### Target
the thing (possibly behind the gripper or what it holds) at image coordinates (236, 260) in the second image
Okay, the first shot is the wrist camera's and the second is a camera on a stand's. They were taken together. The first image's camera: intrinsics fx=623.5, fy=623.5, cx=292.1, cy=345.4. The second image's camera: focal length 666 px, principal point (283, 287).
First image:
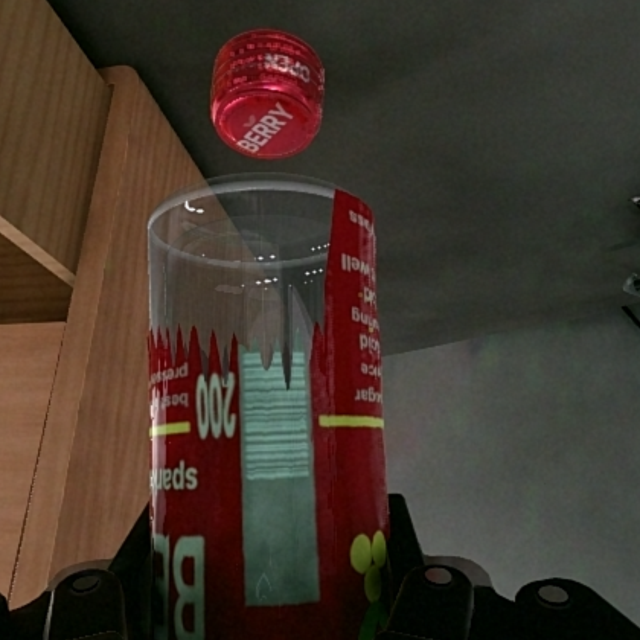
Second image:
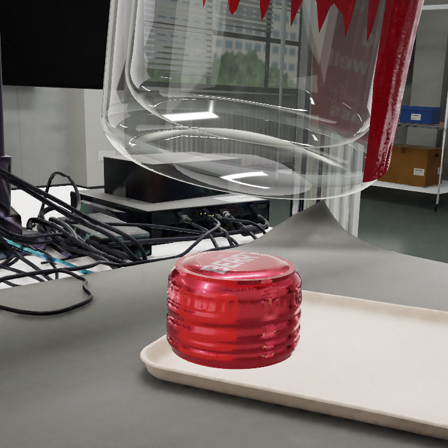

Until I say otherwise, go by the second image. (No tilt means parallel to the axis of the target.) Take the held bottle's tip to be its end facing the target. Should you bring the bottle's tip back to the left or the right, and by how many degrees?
The right, 6°
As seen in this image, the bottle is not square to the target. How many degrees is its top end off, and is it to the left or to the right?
6 degrees, to the right
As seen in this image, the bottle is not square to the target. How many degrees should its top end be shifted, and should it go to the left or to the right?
6 degrees, to the left
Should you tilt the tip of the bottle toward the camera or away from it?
toward
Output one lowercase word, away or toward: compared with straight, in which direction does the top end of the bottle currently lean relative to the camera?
toward
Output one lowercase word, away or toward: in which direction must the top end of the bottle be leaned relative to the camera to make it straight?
away
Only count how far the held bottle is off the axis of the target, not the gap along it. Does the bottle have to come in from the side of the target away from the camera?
No
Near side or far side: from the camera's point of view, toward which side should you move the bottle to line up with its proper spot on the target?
Far side
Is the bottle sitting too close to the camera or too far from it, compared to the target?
Too close
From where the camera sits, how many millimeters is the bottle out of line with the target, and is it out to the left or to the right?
0.9 mm, to the right
